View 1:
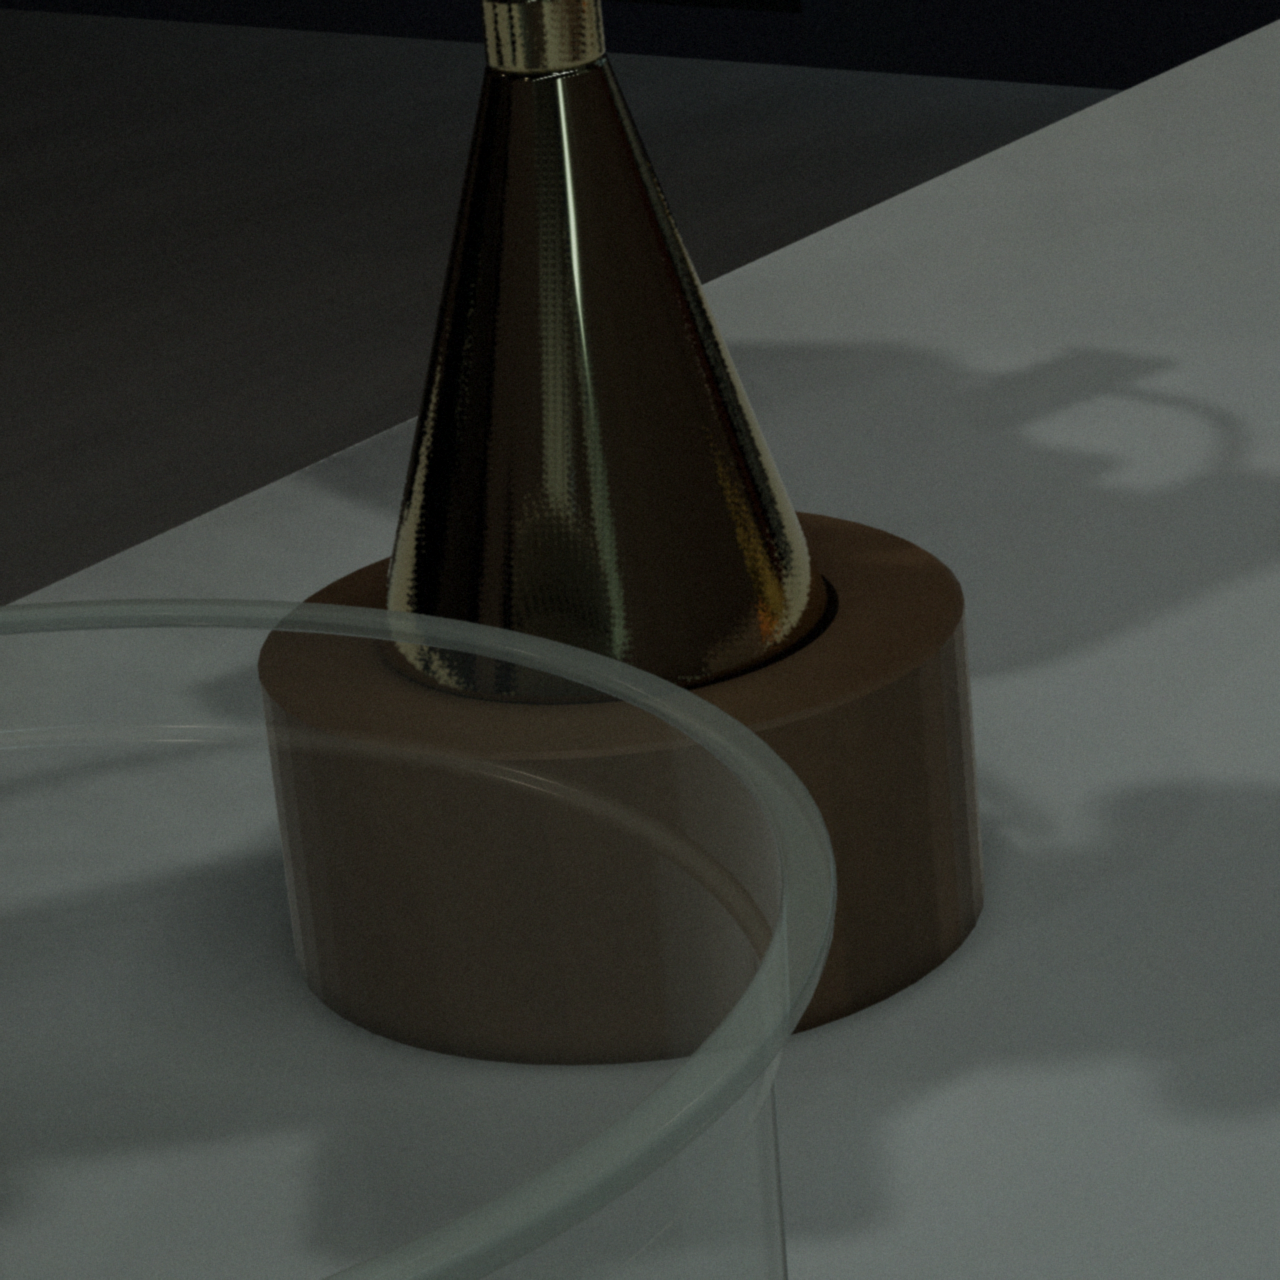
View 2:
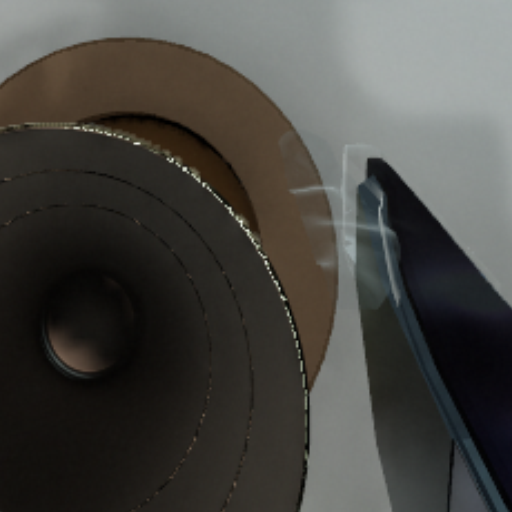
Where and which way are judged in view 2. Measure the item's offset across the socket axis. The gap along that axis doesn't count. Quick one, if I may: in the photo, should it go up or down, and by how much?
Up, 1 mm
